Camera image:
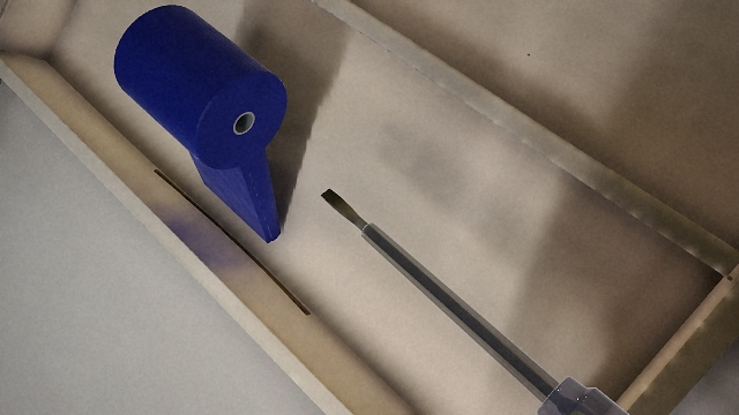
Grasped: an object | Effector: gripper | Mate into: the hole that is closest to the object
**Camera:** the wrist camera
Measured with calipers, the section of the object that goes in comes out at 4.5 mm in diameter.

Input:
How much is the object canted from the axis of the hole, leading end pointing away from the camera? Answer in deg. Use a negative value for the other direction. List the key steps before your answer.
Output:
If it were straight, the object would be seen about 63° from end-on
It's seen about 61° from end-on
Its back end leans 63 - 61 = 2° towards the camera, so its leading end points away from the camera
So: 2
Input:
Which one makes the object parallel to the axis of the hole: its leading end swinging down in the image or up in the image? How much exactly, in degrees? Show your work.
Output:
Leading end at (325, 192)
50 mm back along its center line: (487, 336)
If it were straight, that would be at (492, 332)
The difference has a component of 5.6 px down in the image
At about 4.92 px/mm, that's 5.6 / 4.92 = 1.1 mm
Its back end leans asin(1.1 / 50) = 1° that way, so its leading end points up in the image
So: 1° down
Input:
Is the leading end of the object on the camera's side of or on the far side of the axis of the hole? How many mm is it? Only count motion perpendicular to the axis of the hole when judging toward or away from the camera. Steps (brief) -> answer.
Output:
Leading end at (325, 192), hole at (244, 123)
Gap along the axis ≈ 25.2 mm
Pushed straight in, it lands at (256, 134)
Its miss has a component of 17.0 px away from the camera
Scale that way ≈ 2.43 px/mm
Offset = 17.0 / 2.43 = 7.0 mm
So: 7.0 mm to the far side
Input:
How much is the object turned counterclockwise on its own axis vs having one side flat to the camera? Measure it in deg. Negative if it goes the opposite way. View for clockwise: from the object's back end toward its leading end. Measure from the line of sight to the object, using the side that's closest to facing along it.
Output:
-22
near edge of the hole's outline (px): (238, 118)
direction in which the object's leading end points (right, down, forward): [-0.69, -0.60, 0.42]
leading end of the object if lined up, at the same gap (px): (314, 182)
